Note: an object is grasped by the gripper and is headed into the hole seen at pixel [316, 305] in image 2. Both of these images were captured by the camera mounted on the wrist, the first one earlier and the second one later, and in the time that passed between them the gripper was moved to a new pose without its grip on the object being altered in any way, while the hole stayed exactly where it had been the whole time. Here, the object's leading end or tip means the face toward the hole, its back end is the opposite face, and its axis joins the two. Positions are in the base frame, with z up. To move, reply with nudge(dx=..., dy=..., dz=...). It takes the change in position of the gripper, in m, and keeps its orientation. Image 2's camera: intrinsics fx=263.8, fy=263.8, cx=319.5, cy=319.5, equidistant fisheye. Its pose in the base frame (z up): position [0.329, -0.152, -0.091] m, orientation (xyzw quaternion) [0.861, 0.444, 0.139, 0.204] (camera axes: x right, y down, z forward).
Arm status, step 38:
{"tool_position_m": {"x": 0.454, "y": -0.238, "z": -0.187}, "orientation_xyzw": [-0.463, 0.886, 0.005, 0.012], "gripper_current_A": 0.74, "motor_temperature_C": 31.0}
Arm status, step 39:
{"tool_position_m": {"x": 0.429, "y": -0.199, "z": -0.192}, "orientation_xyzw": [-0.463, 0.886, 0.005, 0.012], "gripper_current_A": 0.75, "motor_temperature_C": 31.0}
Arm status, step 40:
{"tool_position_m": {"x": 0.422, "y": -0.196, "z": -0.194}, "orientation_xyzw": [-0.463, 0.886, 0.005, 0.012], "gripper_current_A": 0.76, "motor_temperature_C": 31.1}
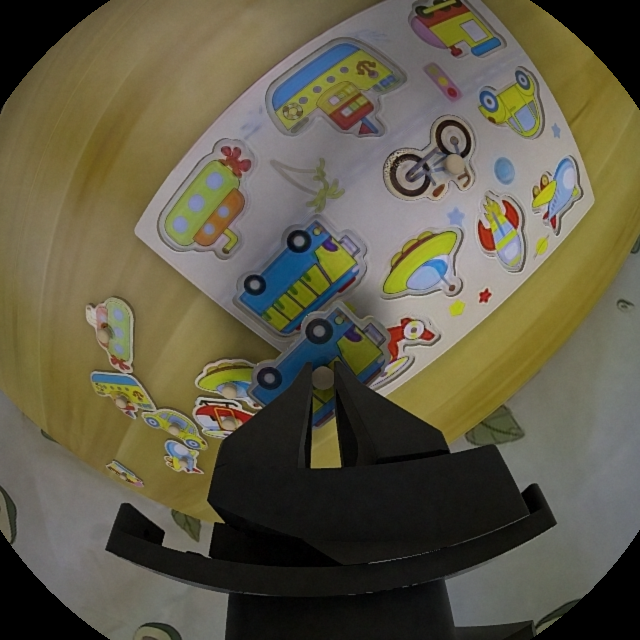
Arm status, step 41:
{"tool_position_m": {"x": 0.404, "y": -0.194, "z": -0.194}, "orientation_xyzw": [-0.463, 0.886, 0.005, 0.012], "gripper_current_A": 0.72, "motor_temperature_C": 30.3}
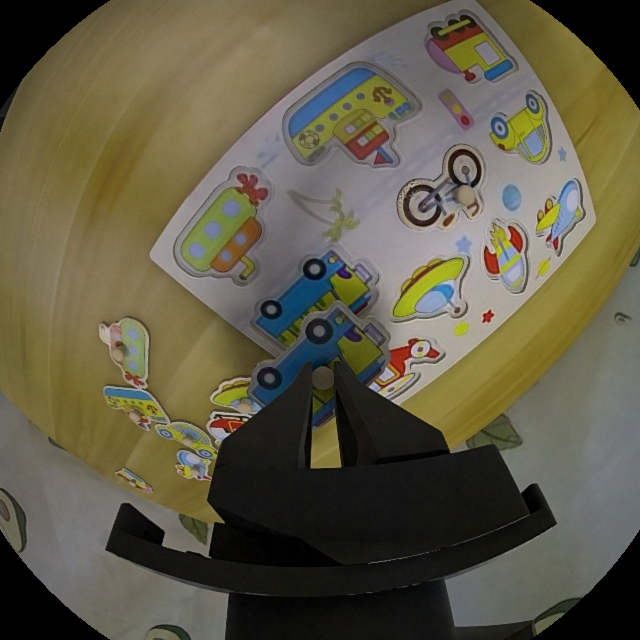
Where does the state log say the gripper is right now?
{"x": 0.404, "y": -0.194, "z": -0.194}
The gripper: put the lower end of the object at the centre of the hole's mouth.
nudge(dx=-0.019, dy=0.012, dz=-0.032)
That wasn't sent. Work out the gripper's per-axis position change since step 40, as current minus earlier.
{"x": -0.018, "y": 0.002, "z": 0.000}
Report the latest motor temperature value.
30.3 C
